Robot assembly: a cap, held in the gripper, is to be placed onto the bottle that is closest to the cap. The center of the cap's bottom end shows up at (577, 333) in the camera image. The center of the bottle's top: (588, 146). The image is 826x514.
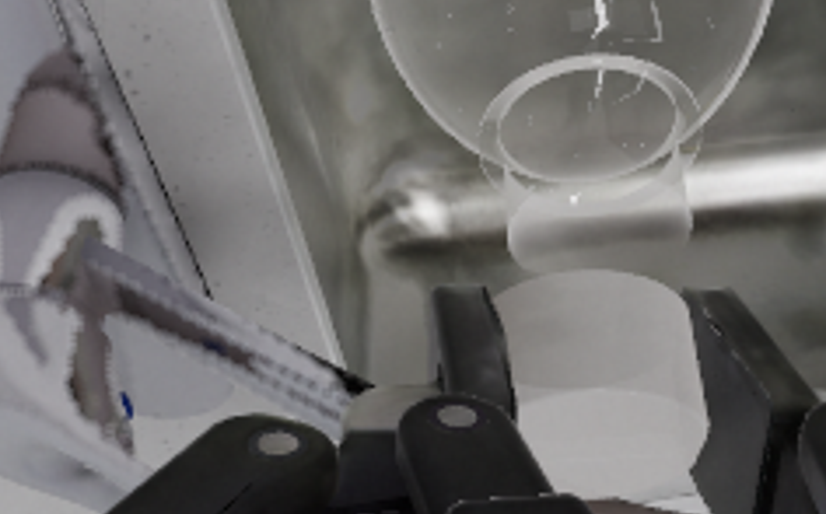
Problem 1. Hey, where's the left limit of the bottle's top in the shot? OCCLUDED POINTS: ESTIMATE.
(478, 160)
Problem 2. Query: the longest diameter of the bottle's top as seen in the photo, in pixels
225
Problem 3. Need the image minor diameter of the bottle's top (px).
153
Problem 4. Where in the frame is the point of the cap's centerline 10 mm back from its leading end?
(585, 398)
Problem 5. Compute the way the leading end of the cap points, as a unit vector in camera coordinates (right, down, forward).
[0.03, -0.81, 0.58]
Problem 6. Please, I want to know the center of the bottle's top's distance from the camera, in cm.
19.8 cm
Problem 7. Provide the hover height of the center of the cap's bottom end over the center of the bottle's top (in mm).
34
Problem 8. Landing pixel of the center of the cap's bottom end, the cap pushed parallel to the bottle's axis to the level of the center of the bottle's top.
(560, 151)
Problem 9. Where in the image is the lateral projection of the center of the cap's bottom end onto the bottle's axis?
(609, 329)
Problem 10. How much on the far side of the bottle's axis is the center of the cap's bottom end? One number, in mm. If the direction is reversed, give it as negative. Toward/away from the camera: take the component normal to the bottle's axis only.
0
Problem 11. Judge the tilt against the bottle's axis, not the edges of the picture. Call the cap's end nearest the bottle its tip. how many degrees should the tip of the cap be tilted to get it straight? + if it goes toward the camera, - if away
-4°
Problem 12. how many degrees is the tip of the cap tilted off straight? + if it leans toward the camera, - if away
+4°
